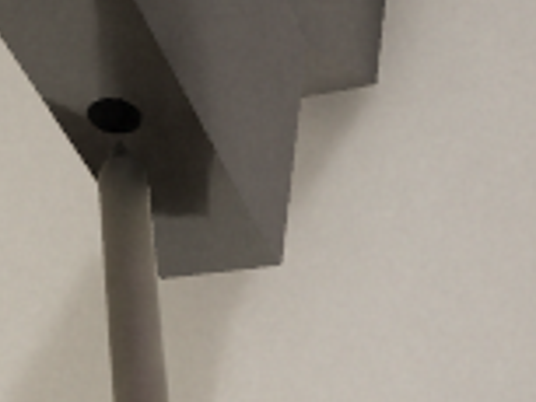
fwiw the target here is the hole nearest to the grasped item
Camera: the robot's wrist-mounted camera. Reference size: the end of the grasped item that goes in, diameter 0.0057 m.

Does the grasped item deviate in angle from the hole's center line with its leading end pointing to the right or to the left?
left
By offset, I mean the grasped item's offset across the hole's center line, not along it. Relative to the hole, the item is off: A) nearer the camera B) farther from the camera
B
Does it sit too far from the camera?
Yes.
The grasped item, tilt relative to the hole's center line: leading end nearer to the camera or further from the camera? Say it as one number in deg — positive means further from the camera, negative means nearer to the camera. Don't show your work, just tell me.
18.5
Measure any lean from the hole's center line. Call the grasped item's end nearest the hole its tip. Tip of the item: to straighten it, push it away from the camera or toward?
Toward
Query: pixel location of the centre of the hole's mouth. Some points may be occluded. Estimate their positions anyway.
[114, 116]
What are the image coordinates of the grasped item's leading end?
[119, 139]
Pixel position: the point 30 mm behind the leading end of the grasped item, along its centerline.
[132, 317]
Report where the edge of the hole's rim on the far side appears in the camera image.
[111, 133]
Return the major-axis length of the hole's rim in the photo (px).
56 px
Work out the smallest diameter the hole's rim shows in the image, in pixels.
35 px
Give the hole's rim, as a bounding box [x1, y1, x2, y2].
[86, 98, 142, 133]
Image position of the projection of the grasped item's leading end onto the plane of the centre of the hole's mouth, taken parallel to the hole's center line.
[120, 134]
